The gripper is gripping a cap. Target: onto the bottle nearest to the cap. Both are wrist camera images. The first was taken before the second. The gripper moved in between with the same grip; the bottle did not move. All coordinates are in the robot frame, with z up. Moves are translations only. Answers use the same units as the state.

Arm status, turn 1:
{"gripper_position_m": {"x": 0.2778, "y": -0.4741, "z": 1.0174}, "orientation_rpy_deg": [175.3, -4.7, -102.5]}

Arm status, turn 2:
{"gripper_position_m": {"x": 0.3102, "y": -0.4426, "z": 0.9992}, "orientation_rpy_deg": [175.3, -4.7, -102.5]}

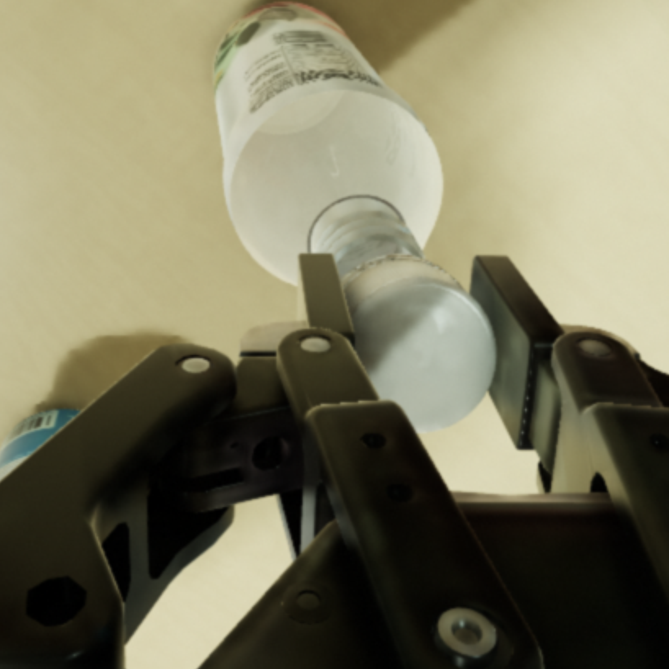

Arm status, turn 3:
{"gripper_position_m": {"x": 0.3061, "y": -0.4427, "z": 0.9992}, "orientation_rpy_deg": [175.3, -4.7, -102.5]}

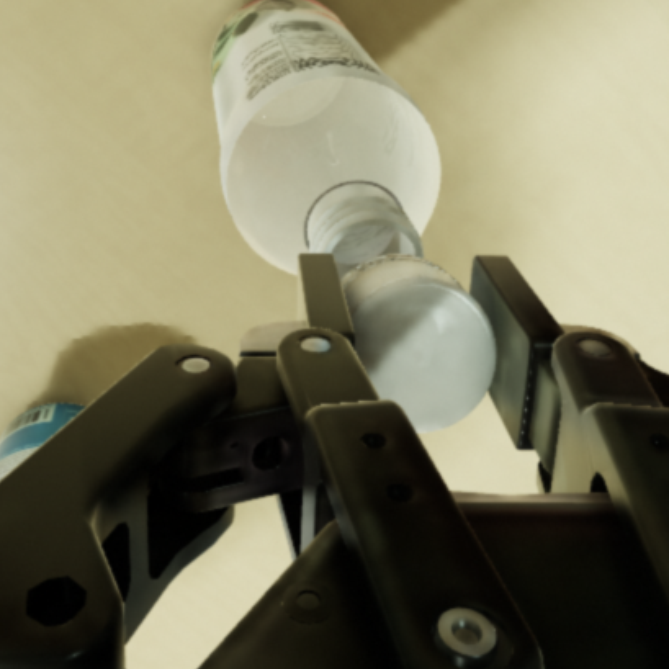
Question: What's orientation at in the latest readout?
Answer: [175.3, -4.7, -102.5]
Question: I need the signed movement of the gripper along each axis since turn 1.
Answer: {"x": 0.0283, "y": 0.0314, "z": -0.0182}
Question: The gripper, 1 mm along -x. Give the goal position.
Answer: {"x": 0.3051, "y": -0.4427, "z": 0.9992}
